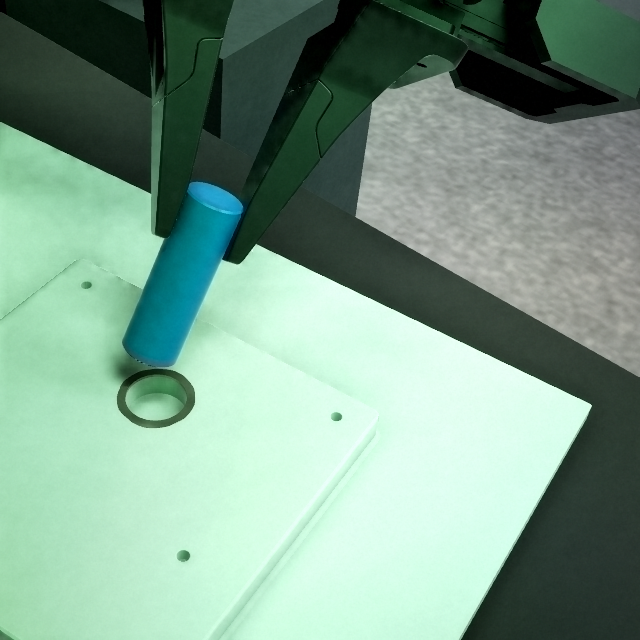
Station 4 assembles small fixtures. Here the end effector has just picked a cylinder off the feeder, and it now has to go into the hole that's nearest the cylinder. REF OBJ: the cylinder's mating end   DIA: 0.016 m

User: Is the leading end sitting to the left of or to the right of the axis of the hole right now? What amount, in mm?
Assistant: 2 mm left
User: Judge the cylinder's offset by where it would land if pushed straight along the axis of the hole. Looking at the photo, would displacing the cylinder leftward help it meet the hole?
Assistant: No
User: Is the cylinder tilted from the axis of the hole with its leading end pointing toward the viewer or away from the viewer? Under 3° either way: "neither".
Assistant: Toward
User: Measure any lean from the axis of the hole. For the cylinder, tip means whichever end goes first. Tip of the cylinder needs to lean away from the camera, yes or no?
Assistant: Yes
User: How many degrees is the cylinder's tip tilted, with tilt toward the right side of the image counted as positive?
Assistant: -21°
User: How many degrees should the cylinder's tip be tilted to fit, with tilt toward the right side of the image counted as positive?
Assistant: 21°
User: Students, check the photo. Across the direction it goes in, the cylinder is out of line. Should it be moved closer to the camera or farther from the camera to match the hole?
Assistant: Closer
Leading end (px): (149, 351)
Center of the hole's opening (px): (156, 397)
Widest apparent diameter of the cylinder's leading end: 59 px
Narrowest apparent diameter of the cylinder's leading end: 28 px
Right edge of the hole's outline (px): (187, 395)
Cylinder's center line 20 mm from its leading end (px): (175, 291)
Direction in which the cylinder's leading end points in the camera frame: [-0.41, 0.82, 0.40]
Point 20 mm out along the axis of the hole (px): (155, 347)
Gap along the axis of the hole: 12 mm
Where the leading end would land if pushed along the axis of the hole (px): (150, 381)
